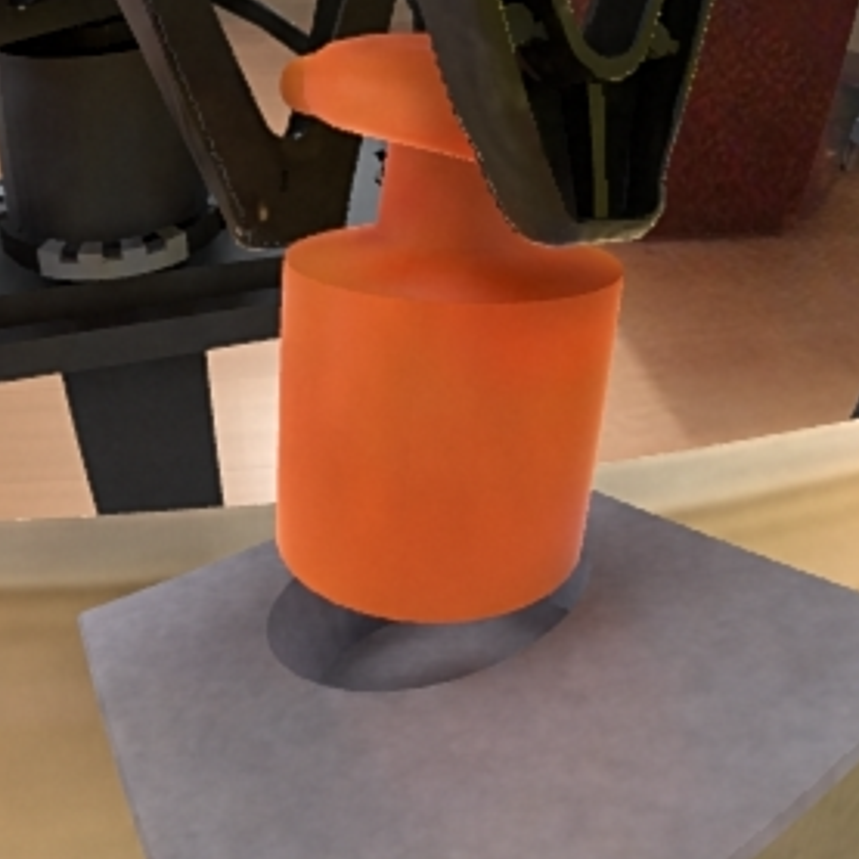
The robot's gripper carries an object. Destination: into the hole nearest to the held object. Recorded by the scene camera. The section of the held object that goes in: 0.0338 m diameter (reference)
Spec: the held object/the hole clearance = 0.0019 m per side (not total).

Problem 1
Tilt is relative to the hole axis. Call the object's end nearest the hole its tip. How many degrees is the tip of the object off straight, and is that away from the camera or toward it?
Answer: 6°, away from the camera
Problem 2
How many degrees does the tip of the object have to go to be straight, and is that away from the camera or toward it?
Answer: 6°, toward the camera
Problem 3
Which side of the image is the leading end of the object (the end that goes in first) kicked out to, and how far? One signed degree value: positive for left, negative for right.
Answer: 14°
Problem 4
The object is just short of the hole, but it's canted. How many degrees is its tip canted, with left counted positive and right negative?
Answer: +14°
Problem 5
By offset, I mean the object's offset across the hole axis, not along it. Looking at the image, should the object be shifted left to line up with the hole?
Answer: Yes
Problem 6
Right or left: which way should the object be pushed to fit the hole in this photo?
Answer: It should be pushed to the left.
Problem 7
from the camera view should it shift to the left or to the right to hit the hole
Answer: to the left
